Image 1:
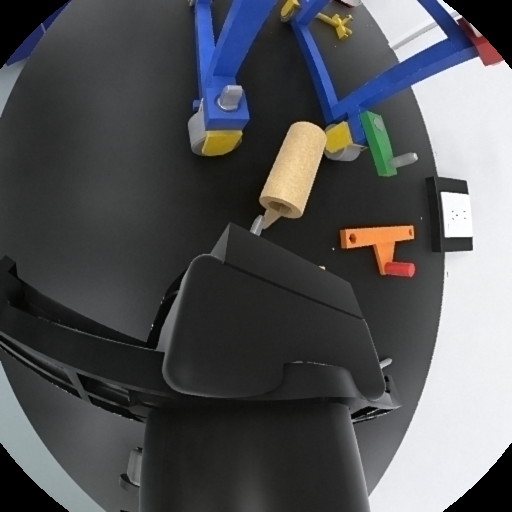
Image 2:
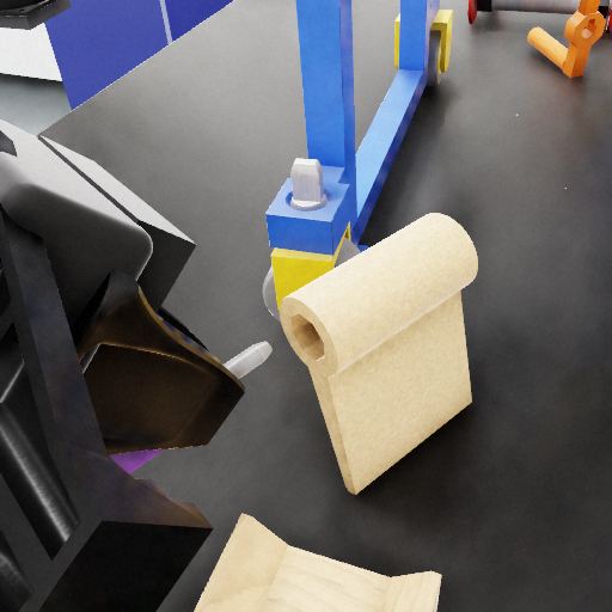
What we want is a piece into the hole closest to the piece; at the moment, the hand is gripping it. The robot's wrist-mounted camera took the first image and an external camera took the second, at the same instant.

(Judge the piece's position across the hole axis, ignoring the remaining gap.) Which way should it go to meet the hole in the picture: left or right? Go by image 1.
Right

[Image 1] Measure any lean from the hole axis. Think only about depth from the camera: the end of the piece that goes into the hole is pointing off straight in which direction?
Toward the camera

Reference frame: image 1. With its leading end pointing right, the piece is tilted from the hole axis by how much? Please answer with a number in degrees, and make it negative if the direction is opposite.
3
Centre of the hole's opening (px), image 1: (280, 207)
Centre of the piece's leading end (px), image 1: (262, 216)
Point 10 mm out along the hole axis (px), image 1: (274, 222)
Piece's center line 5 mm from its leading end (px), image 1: (258, 223)
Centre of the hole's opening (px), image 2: (307, 337)
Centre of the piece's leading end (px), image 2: (268, 346)
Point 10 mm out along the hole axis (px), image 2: (281, 354)
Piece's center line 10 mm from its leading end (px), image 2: (242, 364)
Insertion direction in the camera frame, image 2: [0.77, -0.46, 0.45]
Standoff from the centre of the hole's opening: 9 mm
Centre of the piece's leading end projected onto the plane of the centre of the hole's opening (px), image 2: (292, 331)
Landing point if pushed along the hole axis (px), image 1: (267, 202)
